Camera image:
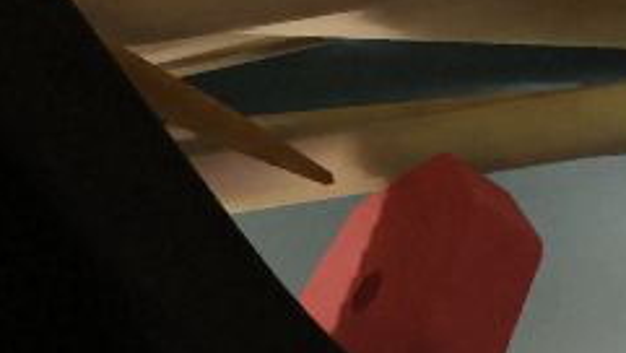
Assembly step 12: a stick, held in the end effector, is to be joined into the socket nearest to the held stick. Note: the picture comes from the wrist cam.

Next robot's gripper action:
Swing the stick's tail end 6 degrees toward the top of the picture and 6 degrees further from the camera, pivoting on its leading end. Move the stick 3 mm toward the bottom of the picture and 3 mm nearer to the camera. Then guide it straight in.
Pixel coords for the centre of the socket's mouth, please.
(366,291)
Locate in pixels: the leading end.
(334,182)
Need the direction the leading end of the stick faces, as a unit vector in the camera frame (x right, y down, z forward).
[0.83, 0.44, 0.34]
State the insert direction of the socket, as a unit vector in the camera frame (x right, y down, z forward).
[0.80, 0.55, 0.23]
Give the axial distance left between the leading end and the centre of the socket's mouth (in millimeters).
3 mm
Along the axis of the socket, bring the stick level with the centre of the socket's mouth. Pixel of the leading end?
(385,216)
